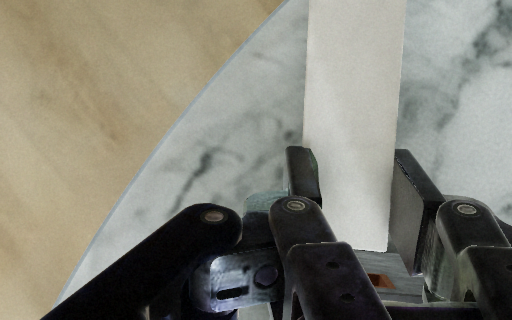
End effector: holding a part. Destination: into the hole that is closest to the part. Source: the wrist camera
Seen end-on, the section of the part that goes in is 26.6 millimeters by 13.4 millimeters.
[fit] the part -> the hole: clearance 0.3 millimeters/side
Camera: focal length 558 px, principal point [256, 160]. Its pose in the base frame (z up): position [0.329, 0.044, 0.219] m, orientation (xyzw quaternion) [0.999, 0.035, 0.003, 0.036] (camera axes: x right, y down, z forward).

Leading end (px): [342, 241]
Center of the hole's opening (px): [341, 277]
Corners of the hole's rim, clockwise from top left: [298, 268], [379, 274], [388, 287], [300, 280]
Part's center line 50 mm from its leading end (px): [353, 78]
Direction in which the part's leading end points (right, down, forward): [-0.04, 0.98, 0.17]
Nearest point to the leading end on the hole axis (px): [344, 237]
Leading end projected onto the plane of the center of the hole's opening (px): [339, 283]
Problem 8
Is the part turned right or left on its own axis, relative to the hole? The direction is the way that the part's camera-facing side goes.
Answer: Left
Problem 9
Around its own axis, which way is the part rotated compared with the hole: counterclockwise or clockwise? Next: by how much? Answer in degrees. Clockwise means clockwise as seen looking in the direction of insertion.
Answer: Clockwise, 11 degrees
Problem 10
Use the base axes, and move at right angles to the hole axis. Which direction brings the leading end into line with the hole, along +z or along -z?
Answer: -z
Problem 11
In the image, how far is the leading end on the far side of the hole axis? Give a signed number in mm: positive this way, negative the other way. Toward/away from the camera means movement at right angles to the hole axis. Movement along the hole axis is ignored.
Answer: -7.0
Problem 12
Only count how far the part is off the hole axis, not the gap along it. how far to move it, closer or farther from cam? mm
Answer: farther, 7.0 mm
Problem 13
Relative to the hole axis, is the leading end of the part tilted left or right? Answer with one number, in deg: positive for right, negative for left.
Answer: 1
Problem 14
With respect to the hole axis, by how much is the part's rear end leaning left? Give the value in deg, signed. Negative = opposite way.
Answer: 1
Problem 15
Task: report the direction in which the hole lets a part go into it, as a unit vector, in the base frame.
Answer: [0.00, -1.00, 0.00]
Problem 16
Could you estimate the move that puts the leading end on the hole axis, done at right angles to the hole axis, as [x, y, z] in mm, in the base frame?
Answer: [1.7, 0.0, -6.8]
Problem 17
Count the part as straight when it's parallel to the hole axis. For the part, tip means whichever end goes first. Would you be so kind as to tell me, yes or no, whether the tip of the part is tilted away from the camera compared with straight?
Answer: Yes
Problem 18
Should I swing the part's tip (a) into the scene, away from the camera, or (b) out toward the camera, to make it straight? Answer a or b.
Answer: b
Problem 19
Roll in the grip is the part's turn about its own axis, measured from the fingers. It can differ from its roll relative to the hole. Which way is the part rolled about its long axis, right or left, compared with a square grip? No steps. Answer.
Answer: Left
